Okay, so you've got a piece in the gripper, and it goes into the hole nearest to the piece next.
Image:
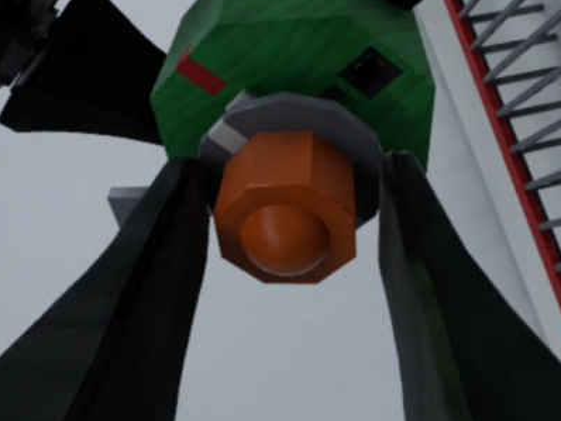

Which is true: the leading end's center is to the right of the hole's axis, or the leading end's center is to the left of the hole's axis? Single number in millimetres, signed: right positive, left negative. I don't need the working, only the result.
0.2

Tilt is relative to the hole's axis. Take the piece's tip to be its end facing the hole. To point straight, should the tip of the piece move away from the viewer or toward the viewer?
toward

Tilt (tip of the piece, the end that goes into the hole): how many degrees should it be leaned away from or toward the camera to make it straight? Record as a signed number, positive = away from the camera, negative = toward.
-5°

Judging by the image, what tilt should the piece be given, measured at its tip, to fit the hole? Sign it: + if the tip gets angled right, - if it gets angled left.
-2°

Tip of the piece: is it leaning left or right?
Right.

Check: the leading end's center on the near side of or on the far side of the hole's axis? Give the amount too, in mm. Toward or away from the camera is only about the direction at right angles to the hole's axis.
Near side, 3.3 mm
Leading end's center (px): (294, 137)
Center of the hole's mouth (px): (293, 137)
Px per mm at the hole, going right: 4.1
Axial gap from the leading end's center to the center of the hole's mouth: 3.5 mm
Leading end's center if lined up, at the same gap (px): (293, 147)
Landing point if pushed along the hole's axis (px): (294, 127)
